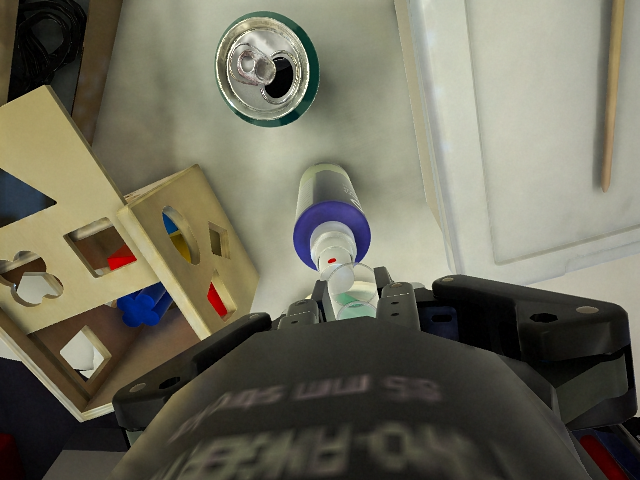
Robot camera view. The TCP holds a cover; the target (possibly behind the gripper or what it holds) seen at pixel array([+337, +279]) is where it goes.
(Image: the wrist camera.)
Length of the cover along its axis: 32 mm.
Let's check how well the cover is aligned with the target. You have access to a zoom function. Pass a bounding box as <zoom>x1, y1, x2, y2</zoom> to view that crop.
<zoom>290, 220, 410, 340</zoom>
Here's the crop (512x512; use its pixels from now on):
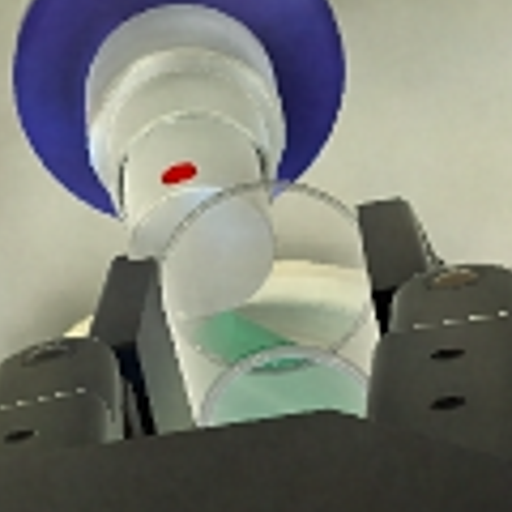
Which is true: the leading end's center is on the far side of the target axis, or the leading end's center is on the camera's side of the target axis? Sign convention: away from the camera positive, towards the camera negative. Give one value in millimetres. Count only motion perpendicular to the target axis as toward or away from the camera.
4.1
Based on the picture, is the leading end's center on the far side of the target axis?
yes
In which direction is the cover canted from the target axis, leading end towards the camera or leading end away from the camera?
away
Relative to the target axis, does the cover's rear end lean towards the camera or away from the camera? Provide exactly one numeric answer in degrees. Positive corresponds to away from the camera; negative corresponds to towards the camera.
-2
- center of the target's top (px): (202, 254)
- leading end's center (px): (268, 277)
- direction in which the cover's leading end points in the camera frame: [0.01, -0.36, 0.93]
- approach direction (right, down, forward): [-0.02, -0.39, 0.92]
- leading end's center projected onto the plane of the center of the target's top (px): (268, 274)
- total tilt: 2°
